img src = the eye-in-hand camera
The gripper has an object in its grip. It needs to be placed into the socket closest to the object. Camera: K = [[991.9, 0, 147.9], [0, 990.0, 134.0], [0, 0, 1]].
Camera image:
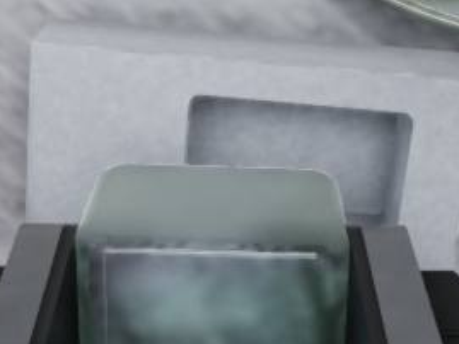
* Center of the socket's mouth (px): (293, 172)
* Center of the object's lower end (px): (216, 226)
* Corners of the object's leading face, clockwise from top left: (109, 159), (328, 166), (321, 291), (111, 282)
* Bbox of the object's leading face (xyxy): [109, 159, 328, 291]
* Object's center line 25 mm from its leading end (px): (209, 318)
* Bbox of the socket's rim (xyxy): [178, 93, 415, 249]
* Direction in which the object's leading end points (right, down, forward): [0.10, -0.32, 0.94]
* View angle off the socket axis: 20°
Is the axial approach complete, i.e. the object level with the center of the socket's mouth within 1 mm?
No
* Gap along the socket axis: 33.7 mm
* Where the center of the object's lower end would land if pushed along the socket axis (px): (223, 146)
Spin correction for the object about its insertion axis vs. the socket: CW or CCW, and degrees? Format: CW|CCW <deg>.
CW 4
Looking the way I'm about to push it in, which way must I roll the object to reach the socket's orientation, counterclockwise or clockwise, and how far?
Clockwise, 4°.
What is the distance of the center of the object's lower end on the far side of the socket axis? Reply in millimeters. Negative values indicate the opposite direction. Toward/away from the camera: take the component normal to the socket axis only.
-4.9
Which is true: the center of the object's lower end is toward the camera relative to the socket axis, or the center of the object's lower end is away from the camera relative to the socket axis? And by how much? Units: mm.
Toward, 4.9 mm
